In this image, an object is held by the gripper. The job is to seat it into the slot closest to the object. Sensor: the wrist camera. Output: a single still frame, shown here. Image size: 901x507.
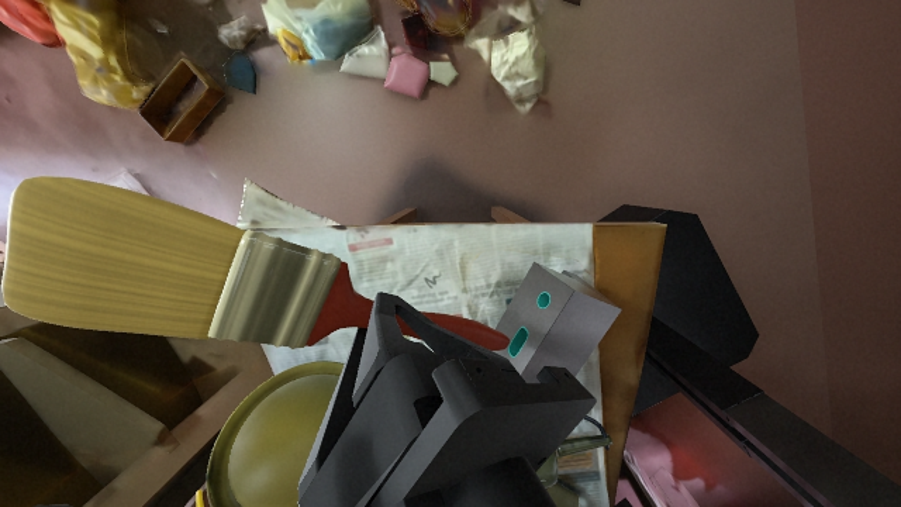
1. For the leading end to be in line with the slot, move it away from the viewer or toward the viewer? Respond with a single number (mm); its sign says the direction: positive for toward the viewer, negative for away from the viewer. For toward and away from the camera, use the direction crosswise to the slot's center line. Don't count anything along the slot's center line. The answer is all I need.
1.8
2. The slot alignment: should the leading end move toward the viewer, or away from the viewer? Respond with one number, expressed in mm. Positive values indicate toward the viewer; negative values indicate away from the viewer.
1.8
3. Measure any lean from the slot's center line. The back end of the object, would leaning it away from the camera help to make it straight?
Yes
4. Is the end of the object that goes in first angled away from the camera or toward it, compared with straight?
away
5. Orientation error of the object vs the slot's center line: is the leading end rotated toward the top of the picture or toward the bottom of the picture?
up
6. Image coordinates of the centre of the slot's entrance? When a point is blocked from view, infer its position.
(518, 342)
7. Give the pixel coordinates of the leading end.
(508, 343)
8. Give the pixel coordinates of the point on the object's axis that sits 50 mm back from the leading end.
(457, 333)
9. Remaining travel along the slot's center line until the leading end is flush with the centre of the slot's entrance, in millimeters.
7.9 mm
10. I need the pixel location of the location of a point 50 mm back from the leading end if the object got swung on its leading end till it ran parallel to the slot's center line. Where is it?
(453, 329)
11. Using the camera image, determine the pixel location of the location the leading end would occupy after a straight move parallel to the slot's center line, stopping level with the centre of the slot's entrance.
(515, 345)
